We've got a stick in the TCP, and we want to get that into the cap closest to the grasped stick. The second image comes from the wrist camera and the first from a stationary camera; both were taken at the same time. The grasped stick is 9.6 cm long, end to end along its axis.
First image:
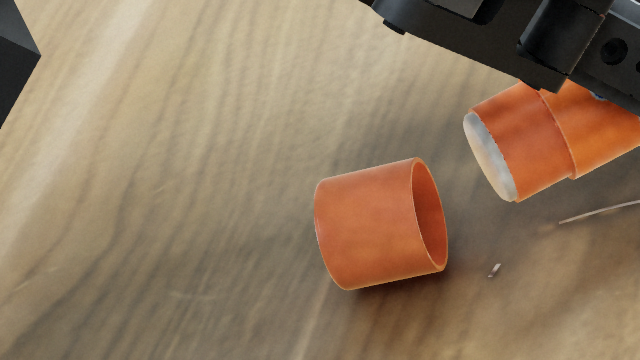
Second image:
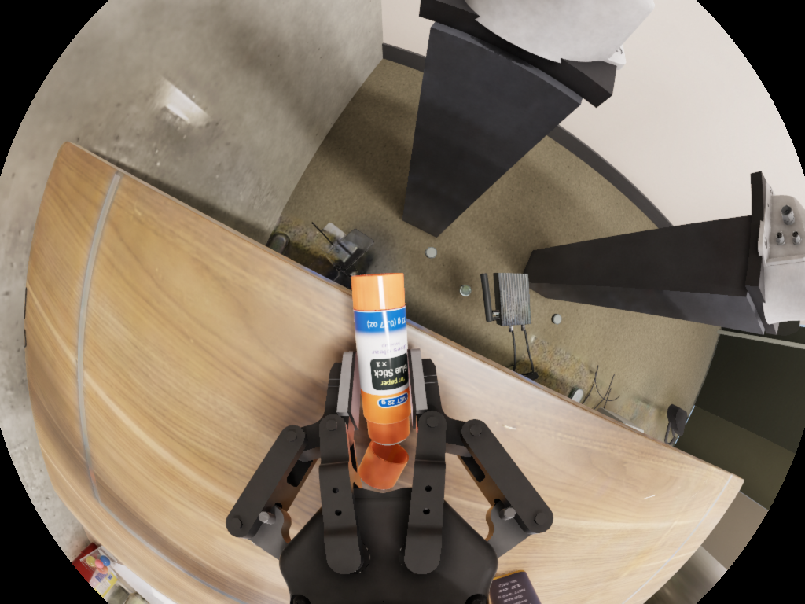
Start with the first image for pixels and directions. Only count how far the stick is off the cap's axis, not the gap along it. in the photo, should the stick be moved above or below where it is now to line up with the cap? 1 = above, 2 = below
2

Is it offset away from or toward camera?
Away

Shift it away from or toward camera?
Toward

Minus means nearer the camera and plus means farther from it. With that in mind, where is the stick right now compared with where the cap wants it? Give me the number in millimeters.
+2 mm

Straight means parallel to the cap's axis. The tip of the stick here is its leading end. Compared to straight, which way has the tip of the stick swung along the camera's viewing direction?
Toward the camera

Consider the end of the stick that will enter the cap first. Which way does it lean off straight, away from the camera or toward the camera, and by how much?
Toward the camera, 21°

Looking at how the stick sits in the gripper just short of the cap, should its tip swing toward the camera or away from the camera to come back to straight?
Its tip should swing 21° away from the camera.

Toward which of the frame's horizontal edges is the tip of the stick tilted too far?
Toward the bottom edge

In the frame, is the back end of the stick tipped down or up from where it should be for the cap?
up

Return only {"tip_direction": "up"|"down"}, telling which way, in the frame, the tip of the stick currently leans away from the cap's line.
{"tip_direction": "down"}
